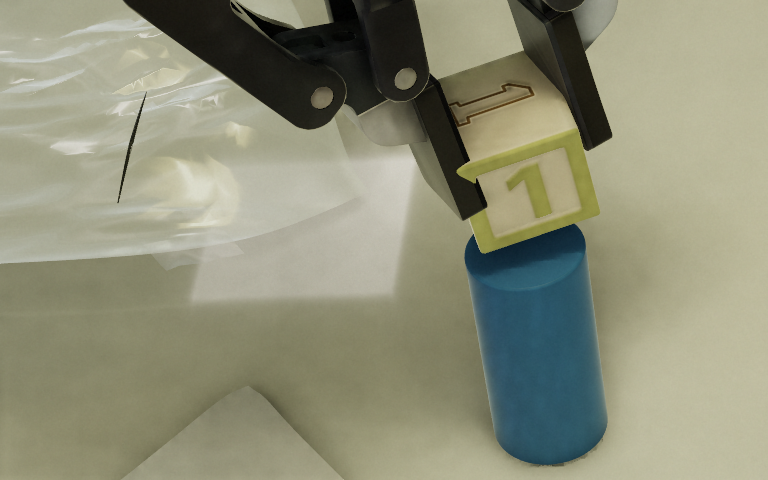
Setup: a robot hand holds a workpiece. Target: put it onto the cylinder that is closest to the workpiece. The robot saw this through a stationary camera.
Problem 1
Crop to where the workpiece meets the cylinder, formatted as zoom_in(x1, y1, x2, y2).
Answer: zoom_in(320, 0, 660, 340)
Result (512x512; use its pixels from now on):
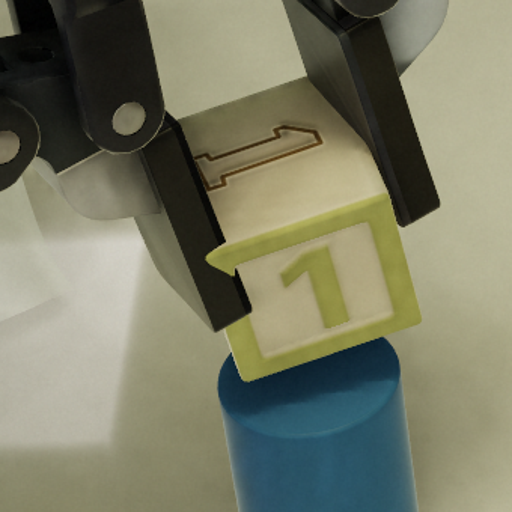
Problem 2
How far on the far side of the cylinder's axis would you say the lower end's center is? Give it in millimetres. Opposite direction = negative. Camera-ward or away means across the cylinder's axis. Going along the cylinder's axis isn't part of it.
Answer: 8.1
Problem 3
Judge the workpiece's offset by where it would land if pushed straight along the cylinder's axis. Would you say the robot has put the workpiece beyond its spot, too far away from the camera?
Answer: Yes
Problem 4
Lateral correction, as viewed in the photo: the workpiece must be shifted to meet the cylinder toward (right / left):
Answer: Left
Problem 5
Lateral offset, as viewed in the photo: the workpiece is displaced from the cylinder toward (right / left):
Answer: Right
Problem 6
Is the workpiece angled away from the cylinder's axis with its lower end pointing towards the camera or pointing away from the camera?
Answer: Away
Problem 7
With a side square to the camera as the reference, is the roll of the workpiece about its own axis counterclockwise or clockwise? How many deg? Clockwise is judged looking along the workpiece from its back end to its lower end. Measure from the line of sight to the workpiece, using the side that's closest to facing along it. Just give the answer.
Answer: Counterclockwise, 4 degrees
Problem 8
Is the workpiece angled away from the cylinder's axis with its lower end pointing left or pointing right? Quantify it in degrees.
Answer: Right, 6 degrees
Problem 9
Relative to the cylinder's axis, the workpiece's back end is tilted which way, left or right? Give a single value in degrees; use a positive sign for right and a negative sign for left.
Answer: -6
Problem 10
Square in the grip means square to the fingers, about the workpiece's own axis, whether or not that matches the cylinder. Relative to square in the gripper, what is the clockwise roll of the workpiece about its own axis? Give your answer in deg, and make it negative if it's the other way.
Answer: 14
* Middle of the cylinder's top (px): (307, 373)
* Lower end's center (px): (307, 289)
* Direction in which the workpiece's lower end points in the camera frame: [0.24, 0.65, 0.72]
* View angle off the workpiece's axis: 44 degrees
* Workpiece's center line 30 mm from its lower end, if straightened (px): (285, 136)
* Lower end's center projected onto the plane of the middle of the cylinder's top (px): (315, 339)
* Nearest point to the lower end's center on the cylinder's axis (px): (300, 324)
